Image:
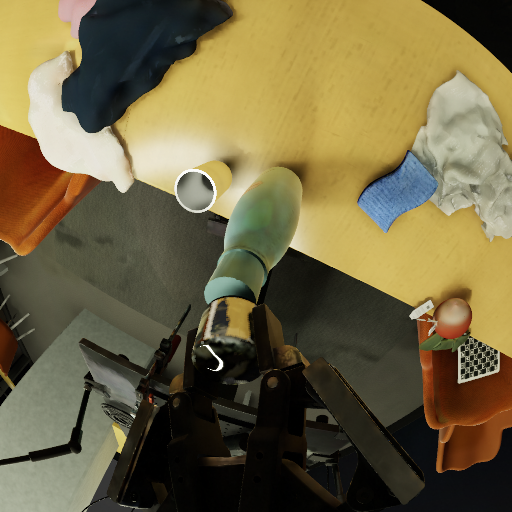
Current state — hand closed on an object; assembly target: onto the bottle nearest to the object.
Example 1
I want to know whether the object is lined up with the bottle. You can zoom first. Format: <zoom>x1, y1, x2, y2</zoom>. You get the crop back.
<zoom>160, 220, 330, 390</zoom>
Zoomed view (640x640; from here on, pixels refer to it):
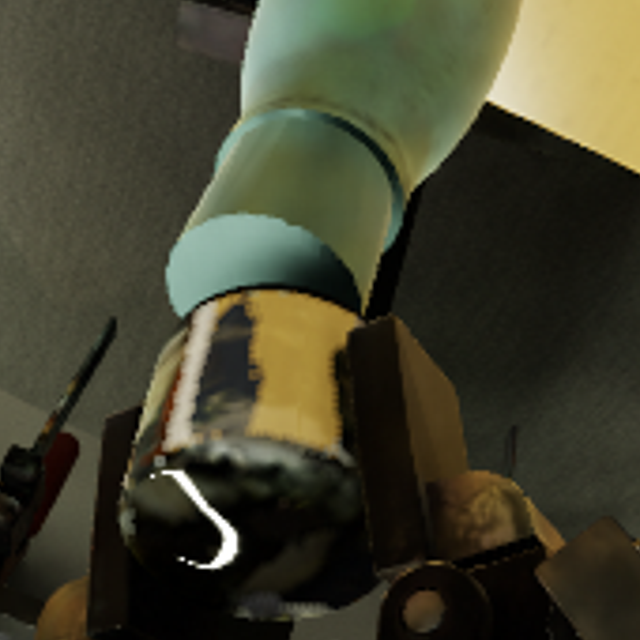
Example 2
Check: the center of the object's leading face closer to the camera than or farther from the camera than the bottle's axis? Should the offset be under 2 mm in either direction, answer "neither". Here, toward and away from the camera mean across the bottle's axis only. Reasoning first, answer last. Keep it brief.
Leading end at (279, 376), bottle at (262, 299)
Gap along the axis ≈ 8.8 mm
Pushed straight on, it lands at (293, 339)
Its miss has a component of 25.5 px farther from the camera
Scale that way ≈ 4.56 px/mm
Offset = 25.5 / 4.56 = 5.6 mm
Answer: farther
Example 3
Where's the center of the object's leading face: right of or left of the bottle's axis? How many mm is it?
right, 7.0 mm
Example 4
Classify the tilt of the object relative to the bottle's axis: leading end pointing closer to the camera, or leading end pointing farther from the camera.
farther
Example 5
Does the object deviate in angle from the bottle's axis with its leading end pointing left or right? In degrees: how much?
left, 10 degrees
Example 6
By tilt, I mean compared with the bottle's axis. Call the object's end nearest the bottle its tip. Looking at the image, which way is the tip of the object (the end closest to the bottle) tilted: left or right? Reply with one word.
left
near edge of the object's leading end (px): (315, 288)
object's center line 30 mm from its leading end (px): (264, 524)
